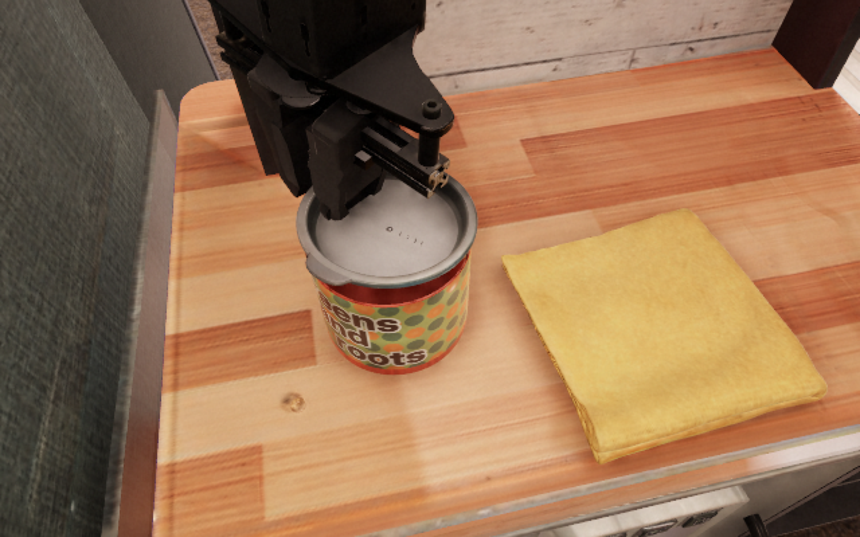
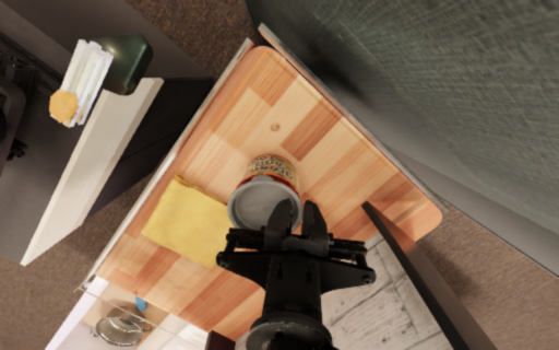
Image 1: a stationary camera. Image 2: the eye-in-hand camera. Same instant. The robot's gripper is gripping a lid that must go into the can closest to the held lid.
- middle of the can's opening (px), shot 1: x=388, y=237
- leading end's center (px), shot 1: x=387, y=227
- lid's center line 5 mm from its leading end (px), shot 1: x=387, y=218
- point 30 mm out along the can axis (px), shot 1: x=382, y=181
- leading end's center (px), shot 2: x=265, y=208
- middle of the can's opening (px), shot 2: x=266, y=204
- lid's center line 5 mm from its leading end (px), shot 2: x=265, y=211
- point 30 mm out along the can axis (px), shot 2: x=263, y=225
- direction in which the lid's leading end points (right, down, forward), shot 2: [0.03, -0.48, 0.87]
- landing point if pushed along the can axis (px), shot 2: x=266, y=205
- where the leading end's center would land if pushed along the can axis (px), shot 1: x=388, y=237
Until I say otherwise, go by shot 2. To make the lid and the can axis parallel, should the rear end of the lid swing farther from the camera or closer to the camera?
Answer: closer
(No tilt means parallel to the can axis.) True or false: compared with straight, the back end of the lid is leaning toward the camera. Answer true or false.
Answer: false
